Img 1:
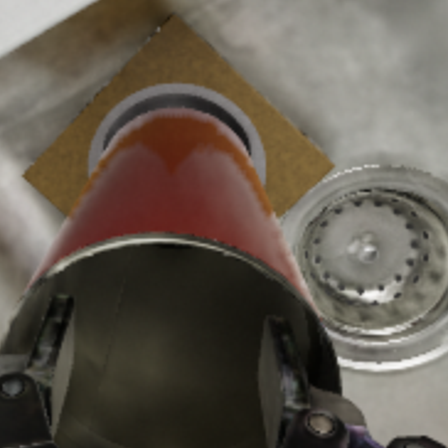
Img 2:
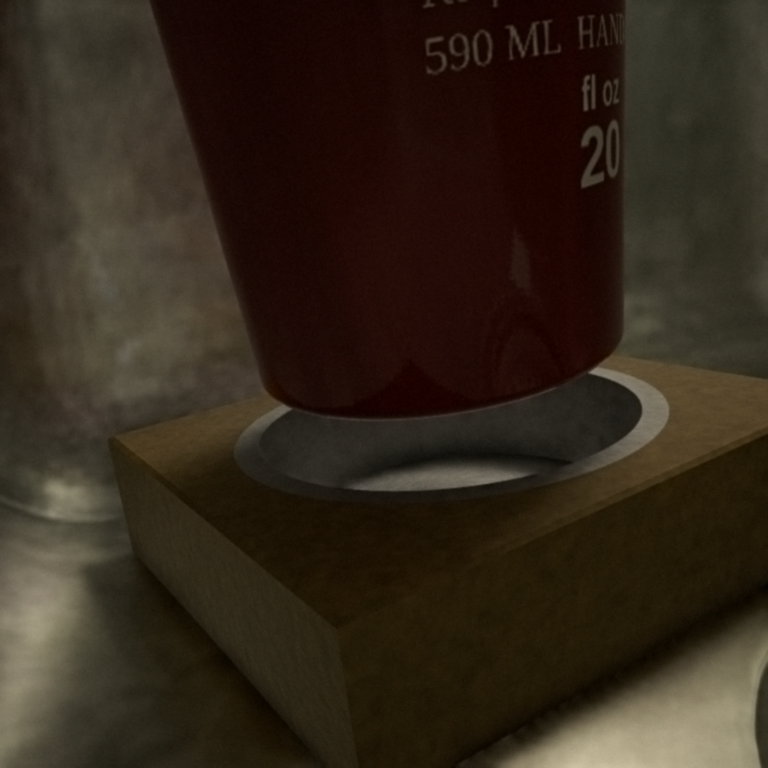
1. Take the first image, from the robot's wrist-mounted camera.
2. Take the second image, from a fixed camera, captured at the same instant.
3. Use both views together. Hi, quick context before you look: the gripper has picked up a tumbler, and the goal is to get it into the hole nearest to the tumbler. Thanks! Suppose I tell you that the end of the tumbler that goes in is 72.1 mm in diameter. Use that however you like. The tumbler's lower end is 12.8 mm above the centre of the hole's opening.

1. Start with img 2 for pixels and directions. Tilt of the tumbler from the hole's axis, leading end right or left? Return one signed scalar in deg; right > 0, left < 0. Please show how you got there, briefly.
Leading end at (439, 353)
50 mm back along its center line: (400, 83)
If it were straight, that would be at (409, 83)
The difference has a component of 8.6 px left
At about 5.66 px/mm, that's 8.6 / 5.66 = 1.5 mm
Its tail end leans asin(1.5 / 50) = 2° that way, so its leading end points right
Answer: 2
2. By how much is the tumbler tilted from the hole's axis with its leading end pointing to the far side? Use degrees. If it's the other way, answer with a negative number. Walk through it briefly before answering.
If it were straight, the tumbler would be seen about 77° from end-on
It's seen about 72° from end-on
Its tail end leans 77 - 72 = 5° to the near side, so its leading end points to the far side
Answer: 5
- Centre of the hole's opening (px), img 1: (175, 170)
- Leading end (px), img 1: (175, 179)
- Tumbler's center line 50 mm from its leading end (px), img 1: (173, 229)
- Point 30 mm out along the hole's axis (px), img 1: (175, 191)
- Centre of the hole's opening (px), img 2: (445, 415)
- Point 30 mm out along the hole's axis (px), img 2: (428, 265)
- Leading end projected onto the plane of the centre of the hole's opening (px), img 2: (446, 415)
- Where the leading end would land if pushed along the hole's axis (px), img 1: (175, 171)
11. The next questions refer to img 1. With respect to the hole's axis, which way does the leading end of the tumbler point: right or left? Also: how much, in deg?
Right, 1°
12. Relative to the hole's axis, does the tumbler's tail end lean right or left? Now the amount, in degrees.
Left, 1°
